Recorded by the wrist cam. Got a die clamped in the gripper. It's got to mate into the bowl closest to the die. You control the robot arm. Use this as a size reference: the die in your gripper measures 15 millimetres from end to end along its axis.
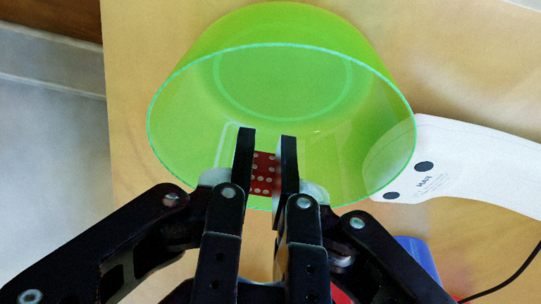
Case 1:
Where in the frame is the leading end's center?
(260, 162)
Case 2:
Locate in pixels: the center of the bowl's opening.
(279, 149)
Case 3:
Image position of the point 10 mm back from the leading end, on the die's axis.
(259, 177)
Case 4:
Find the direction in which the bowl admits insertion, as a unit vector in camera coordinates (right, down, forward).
[0.06, -0.81, 0.58]
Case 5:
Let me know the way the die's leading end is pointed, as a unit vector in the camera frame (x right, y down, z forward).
[0.02, -0.65, 0.76]
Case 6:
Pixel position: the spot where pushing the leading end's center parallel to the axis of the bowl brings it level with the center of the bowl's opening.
(260, 156)
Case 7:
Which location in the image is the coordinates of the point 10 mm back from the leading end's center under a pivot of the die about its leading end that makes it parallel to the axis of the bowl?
(258, 180)
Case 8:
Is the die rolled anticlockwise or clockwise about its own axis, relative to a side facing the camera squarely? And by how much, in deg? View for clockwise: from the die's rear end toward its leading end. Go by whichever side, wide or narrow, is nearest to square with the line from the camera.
8 degrees clockwise
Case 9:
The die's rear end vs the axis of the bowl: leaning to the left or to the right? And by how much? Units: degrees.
1 degree right
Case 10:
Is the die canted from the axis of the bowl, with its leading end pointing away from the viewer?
Yes
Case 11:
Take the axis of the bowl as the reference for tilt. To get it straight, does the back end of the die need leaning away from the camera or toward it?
Away from the camera
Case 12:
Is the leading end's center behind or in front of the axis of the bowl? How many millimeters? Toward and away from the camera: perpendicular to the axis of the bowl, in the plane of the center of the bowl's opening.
7.0 mm behind
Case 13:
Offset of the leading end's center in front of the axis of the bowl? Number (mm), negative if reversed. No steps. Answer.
-7.0
